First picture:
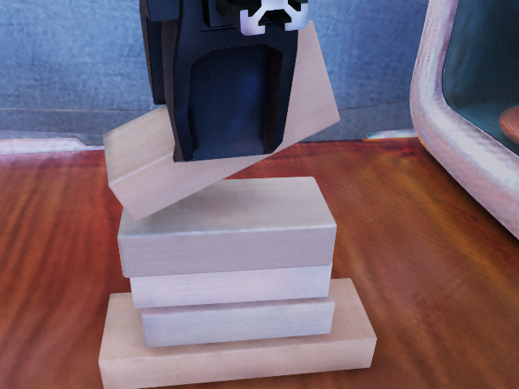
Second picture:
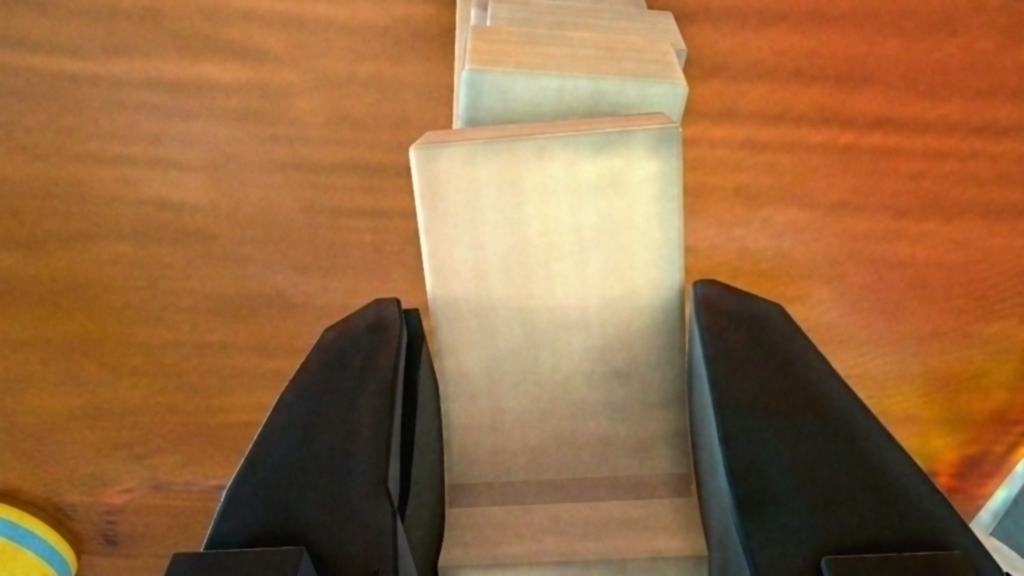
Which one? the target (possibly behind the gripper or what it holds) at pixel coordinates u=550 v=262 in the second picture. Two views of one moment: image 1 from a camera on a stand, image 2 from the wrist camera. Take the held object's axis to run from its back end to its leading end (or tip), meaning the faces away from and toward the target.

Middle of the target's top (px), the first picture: (226, 202)
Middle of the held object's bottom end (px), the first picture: (225, 147)
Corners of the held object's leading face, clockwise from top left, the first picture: (124, 169), (299, 84), (341, 121), (134, 224)
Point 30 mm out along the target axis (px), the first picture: (226, 108)
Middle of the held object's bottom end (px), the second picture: (560, 344)
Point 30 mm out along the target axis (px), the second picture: (557, 414)
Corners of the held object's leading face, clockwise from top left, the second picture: (425, 130), (665, 110), (675, 527), (474, 535)
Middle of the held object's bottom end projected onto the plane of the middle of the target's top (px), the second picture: (555, 260)
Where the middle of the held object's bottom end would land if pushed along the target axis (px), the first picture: (225, 200)
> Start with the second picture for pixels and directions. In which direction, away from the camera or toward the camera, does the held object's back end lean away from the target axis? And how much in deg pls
Toward, 22°
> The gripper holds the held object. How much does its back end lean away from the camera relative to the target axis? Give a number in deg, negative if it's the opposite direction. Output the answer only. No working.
-22
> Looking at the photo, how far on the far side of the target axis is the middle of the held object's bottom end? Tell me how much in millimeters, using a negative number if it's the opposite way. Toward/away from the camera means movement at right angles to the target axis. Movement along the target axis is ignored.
-0.2
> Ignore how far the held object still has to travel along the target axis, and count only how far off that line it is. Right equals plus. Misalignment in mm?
0.8 mm
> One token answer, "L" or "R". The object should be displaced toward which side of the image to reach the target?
L
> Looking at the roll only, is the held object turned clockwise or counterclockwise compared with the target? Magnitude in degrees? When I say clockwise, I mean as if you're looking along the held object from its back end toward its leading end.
Counterclockwise, 10°
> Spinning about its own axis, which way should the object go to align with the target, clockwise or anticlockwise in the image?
It should go clockwise.
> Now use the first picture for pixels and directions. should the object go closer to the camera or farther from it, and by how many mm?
closer to the camera, 0.8 mm
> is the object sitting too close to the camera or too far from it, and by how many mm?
too far from the camera, 0.8 mm
